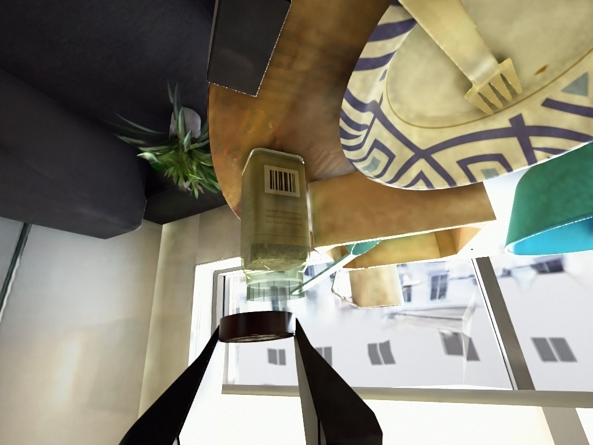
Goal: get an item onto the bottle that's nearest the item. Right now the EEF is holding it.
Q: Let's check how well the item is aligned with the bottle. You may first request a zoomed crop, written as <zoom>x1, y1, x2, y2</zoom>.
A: <zoom>140, 230, 300, 390</zoom>
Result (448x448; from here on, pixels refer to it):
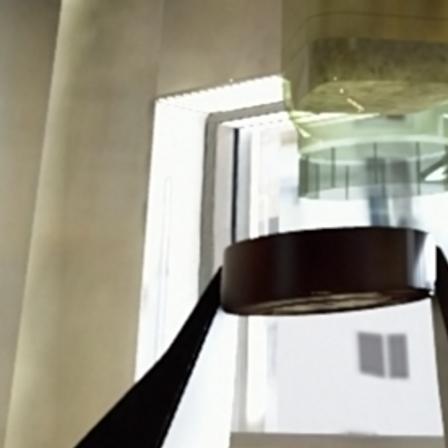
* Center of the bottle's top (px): [380, 192]
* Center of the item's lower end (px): [330, 245]
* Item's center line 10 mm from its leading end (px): [331, 295]
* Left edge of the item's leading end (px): [223, 252]
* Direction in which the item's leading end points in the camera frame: [-0.08, -0.88, 0.47]
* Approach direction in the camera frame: [-0.06, -0.93, 0.36]
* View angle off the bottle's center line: 85 deg
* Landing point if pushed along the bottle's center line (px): [330, 190]
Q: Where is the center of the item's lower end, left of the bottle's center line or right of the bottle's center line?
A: Left
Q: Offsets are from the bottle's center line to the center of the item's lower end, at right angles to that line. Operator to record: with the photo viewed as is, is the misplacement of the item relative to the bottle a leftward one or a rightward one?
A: Leftward
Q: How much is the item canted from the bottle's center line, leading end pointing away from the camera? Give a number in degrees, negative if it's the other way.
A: 7
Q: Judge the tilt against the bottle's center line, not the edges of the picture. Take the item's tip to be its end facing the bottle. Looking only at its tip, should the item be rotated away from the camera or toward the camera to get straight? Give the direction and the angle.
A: Toward the camera, 7°
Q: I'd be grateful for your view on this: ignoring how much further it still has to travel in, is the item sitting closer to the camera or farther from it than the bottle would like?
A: closer
